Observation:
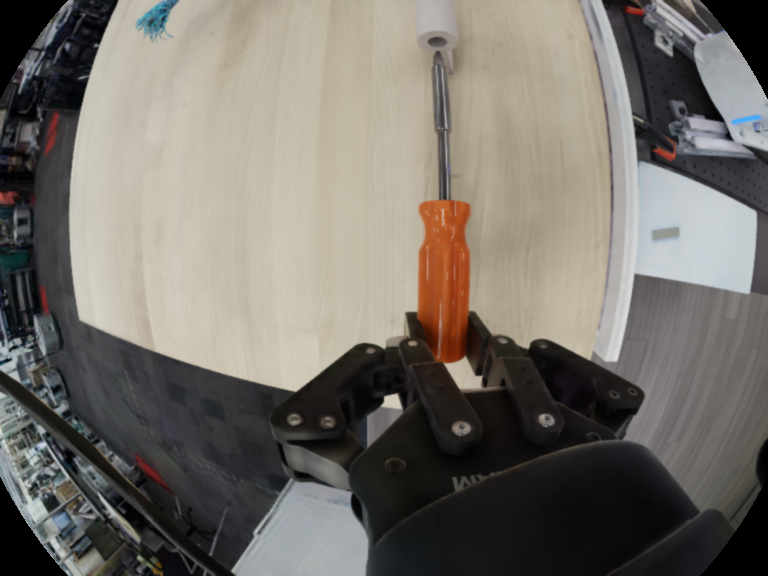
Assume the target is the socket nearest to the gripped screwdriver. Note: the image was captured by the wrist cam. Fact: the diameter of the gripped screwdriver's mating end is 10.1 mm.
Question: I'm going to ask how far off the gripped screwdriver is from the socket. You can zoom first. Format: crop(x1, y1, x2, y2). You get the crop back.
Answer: crop(370, 20, 470, 120)
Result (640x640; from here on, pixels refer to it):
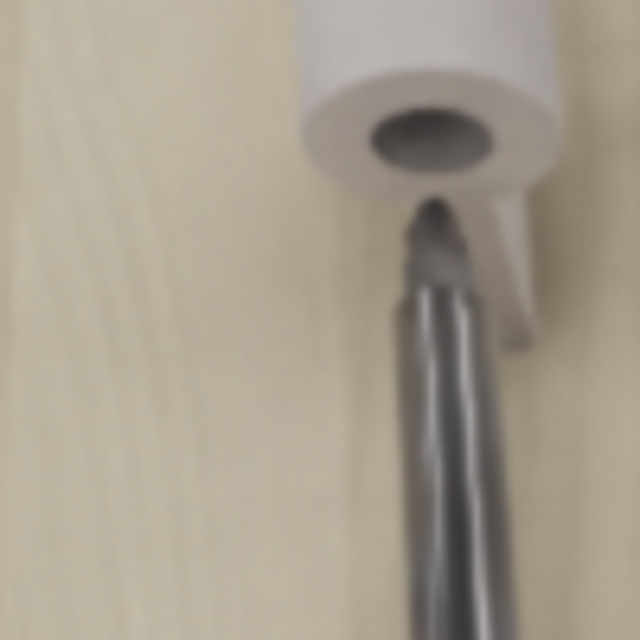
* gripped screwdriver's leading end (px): [433, 203]
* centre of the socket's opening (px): [432, 142]
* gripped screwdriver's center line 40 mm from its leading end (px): [457, 519]
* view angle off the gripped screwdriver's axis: 50.5 degrees
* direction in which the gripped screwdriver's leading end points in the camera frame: [0.01, -0.99, -0.11]
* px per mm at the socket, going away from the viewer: 5.4
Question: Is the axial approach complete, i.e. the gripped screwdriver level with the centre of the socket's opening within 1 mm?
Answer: no
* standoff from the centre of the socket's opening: 7 mm
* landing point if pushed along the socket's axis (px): [430, 152]
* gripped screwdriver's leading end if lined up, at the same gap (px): [435, 193]
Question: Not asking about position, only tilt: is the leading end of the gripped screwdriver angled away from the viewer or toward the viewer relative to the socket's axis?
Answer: away
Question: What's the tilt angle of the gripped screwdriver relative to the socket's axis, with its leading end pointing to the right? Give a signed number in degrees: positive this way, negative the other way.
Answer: -1.3
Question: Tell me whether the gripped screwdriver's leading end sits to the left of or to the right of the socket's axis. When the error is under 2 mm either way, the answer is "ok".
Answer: ok
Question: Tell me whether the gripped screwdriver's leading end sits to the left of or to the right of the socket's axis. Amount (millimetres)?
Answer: 0 mm
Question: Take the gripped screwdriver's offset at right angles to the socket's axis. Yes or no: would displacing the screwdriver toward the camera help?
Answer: Yes
